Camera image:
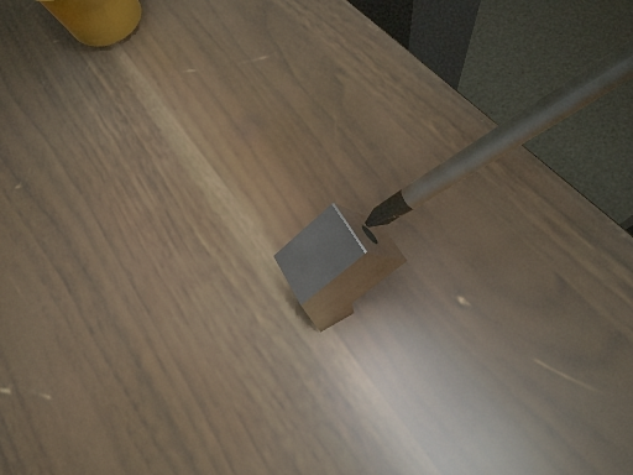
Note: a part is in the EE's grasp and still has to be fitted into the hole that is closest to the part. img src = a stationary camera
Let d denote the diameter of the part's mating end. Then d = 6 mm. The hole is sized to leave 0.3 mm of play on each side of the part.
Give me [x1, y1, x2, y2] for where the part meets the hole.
[310, 150, 440, 280]
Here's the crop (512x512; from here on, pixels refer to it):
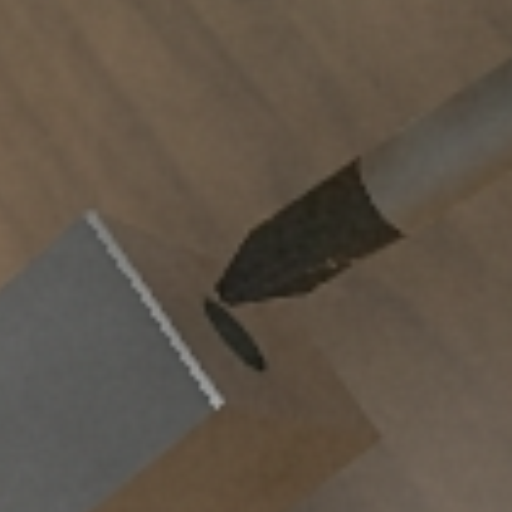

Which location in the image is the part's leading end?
[222, 296]

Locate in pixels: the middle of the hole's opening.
[235, 335]

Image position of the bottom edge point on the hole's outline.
[265, 371]

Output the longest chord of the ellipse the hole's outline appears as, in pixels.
92

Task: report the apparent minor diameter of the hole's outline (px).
22

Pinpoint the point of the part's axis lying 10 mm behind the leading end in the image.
[339, 224]

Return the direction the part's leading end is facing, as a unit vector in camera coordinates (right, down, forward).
[-0.68, 0.45, 0.57]

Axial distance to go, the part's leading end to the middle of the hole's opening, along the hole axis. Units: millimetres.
3 mm

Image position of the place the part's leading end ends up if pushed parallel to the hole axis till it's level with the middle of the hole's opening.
[194, 320]

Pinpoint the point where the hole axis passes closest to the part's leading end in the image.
[262, 313]

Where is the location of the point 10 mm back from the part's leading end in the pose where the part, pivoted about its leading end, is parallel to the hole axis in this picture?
[336, 201]

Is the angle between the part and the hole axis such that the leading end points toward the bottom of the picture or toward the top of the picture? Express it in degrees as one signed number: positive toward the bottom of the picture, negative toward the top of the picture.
-7.4

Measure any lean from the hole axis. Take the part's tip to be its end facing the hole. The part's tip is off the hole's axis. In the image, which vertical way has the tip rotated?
Up

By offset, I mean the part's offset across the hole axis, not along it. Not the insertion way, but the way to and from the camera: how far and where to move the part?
6 mm farther from the camera

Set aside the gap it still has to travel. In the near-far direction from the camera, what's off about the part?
It's too near the camera.

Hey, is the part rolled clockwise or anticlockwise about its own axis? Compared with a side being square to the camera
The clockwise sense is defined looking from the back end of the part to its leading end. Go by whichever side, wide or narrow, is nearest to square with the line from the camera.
Clockwise

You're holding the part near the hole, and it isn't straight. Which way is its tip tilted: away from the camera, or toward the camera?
away

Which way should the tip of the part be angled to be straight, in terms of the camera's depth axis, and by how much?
Toward the camera, 15.0°

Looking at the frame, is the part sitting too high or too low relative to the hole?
Too high

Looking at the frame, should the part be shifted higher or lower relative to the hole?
Lower

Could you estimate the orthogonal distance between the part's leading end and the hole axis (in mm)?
7
